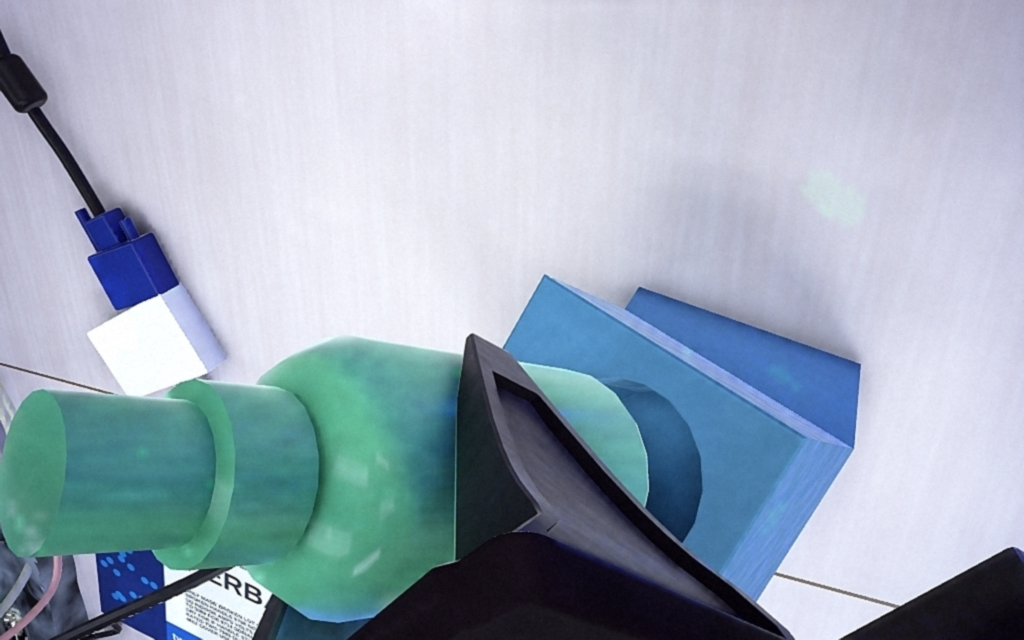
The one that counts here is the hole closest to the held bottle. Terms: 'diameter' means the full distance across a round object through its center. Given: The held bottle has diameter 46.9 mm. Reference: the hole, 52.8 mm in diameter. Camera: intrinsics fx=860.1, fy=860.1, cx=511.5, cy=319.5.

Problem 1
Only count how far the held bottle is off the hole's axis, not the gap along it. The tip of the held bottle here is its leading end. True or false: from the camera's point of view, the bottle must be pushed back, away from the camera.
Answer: True
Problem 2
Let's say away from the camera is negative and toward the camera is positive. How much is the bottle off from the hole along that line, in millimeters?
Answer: +8 mm
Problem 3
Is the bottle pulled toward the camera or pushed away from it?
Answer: pulled
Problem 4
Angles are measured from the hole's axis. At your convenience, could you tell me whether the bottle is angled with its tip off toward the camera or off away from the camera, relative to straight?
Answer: Toward
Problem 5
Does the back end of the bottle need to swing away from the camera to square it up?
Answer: No
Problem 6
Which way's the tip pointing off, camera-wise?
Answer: Toward the camera.
